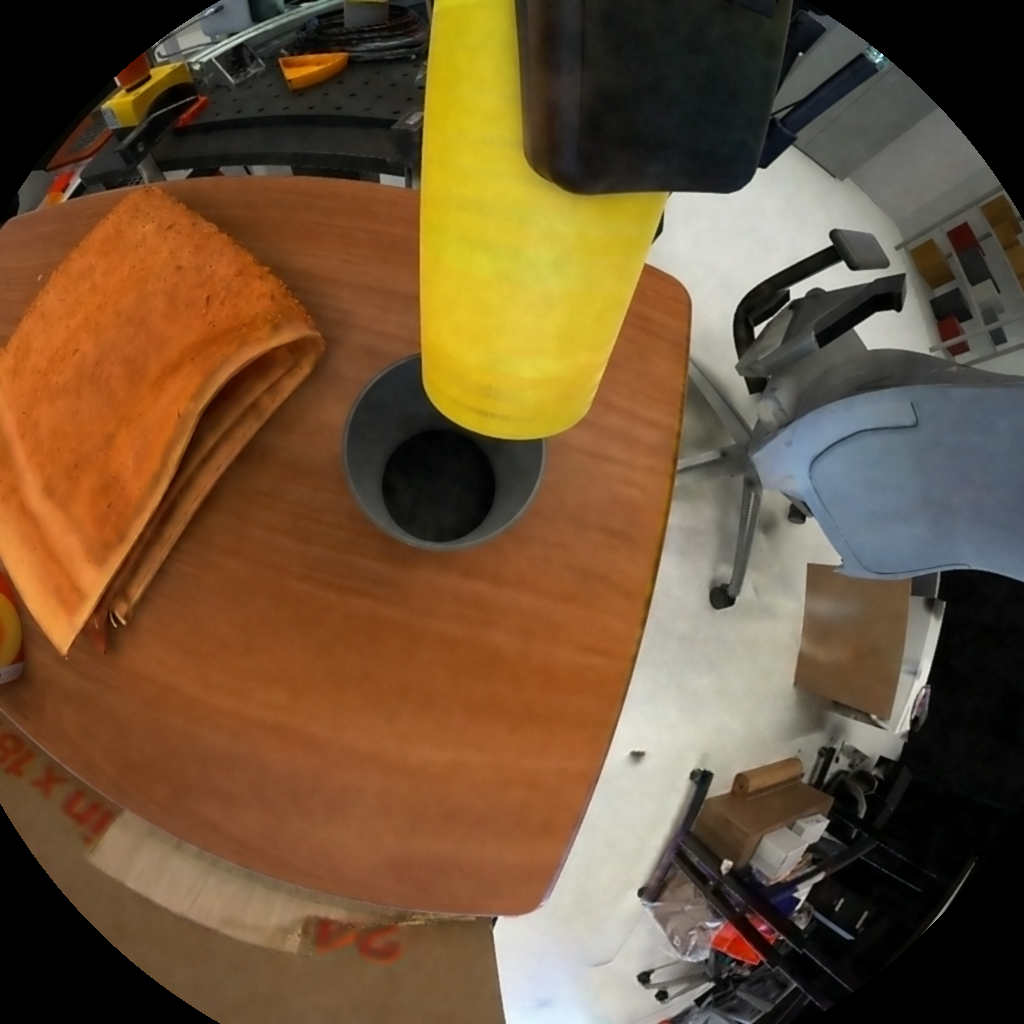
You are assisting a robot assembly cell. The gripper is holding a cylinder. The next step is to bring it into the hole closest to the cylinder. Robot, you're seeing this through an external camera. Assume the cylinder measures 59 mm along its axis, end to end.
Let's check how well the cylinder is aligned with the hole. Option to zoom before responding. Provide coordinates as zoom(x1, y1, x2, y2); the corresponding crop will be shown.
zoom(210, 110, 780, 680)
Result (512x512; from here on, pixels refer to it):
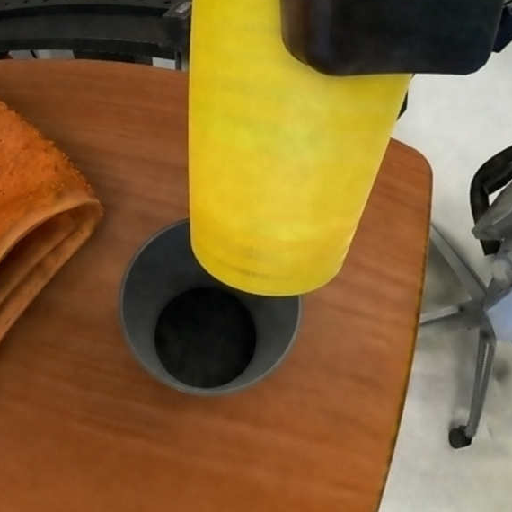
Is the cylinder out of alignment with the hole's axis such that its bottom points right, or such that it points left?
right
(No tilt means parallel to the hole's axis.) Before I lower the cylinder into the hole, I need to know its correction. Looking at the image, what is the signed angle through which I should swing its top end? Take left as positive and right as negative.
-10°
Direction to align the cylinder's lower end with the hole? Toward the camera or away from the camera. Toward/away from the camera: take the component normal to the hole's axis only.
toward
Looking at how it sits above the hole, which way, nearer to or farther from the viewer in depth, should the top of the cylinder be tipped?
Toward the viewer
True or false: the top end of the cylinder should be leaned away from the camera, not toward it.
False
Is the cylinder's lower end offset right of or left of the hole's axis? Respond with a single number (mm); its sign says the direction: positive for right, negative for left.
+6.9
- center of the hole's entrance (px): x=211, y=300
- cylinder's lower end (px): x=268, y=238
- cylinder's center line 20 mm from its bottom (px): x=284, y=146
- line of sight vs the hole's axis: 14°
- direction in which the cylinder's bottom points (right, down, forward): [-0.13, 0.50, 0.86]
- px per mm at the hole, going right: 4.3
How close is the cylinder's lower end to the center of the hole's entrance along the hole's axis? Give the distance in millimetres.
Hard to tell when looking along the axis: probably 13 to 24 mm. A look from the side would help.
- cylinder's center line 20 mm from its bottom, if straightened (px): x=296, y=185
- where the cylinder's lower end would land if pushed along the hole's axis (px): x=253, y=268
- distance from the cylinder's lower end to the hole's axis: 12.8 mm
